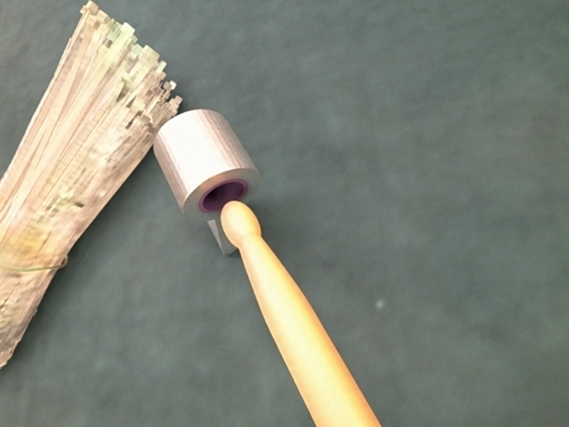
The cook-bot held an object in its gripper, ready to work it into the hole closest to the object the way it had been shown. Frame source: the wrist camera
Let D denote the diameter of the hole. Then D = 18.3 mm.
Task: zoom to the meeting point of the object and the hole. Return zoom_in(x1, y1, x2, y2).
zoom_in(160, 140, 300, 280)
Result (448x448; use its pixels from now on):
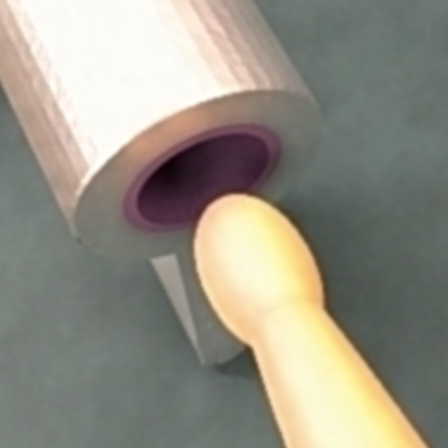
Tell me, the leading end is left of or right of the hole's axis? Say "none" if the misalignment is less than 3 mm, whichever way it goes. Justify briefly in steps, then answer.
Leading end at x=222, y=206, hole at x=204, y=180
Gap along the axis ≈ 4.3 mm
Pushed straight in, it lands at x=208, y=179
Its miss has a component of 3.4 px right
Scale that way ≈ 7.89 px/mm
Offset = 3.4 / 7.89 = 0.4 mm
So: none
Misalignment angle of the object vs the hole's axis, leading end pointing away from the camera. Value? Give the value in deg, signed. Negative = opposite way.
9
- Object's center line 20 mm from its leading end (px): x=288, y=328
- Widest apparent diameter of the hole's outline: 145 px
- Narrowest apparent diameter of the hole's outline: 70 px
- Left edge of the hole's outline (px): x=139, y=214
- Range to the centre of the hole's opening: 13.0 cm
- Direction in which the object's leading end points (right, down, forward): [-0.47, -0.73, 0.50]
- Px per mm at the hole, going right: 7.9
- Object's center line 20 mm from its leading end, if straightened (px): x=294, y=337
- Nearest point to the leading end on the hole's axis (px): x=219, y=206
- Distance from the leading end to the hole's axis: 0.5 mm
